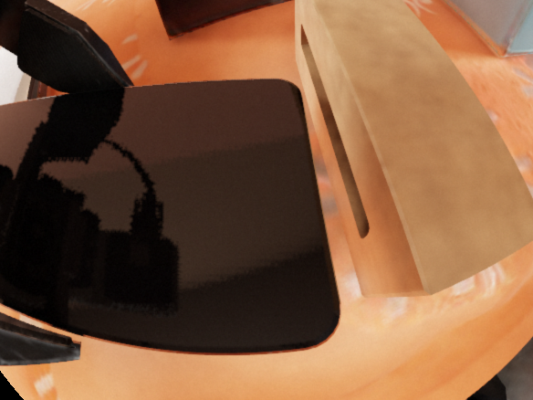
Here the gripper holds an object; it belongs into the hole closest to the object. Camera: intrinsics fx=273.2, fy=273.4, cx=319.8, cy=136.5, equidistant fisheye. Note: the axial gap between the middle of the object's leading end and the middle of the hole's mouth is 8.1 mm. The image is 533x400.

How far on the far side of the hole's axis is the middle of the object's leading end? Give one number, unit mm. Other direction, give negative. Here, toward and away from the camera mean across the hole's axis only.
-13.0
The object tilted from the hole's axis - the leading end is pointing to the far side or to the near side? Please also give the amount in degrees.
far side, 2°
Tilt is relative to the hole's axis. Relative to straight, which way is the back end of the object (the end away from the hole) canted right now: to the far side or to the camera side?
Camera side
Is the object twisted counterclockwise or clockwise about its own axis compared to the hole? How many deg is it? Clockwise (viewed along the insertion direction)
counterclockwise, 6°
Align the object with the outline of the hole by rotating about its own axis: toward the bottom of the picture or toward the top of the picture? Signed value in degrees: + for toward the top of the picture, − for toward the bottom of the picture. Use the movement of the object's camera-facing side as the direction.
-6
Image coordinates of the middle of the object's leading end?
(317, 185)
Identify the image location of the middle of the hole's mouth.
(325, 108)
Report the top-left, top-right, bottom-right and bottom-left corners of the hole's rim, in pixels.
(301, 21), (371, 230), (361, 241), (300, 45)
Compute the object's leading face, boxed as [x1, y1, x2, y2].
[299, 82, 348, 327]
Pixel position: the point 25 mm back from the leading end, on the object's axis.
(212, 190)
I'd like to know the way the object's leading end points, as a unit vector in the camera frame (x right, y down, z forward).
[0.98, -0.04, 0.20]
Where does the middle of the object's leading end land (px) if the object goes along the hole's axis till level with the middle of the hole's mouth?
(349, 178)
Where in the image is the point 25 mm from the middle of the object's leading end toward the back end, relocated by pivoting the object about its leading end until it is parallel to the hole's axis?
(214, 203)
